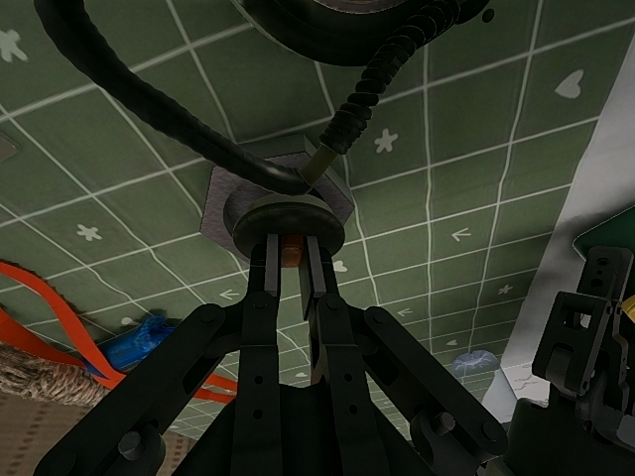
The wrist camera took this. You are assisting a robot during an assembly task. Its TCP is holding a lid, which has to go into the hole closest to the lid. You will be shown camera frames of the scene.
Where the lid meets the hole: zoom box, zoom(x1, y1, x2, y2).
zoom(140, 100, 360, 320)
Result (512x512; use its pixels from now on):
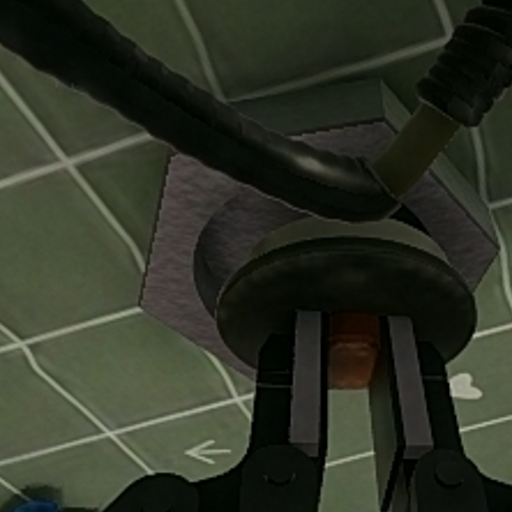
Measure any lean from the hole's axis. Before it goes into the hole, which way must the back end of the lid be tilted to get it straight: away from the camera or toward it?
The back end must be tilted 13° toward the camera.
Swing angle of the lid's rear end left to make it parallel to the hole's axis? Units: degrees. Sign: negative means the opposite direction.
-1
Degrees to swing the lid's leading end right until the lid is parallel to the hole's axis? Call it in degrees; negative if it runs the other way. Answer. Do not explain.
-1
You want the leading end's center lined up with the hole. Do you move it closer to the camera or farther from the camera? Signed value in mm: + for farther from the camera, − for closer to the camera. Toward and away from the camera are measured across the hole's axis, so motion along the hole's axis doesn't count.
4.9
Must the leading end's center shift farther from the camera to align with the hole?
yes
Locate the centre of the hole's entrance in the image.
(318, 279)
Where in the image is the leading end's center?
(348, 281)
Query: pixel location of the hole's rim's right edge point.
(437, 277)
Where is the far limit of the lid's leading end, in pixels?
(348, 335)
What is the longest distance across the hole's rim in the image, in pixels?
245 px
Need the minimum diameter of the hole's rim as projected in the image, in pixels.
187 px
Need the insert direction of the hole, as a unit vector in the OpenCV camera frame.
[-0.10, -0.69, 0.72]
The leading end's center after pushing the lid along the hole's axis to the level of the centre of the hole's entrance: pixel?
(347, 263)
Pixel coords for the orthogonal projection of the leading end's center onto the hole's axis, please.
(318, 297)
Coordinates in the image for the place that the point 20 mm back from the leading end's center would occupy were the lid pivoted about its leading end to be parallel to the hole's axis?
(351, 340)
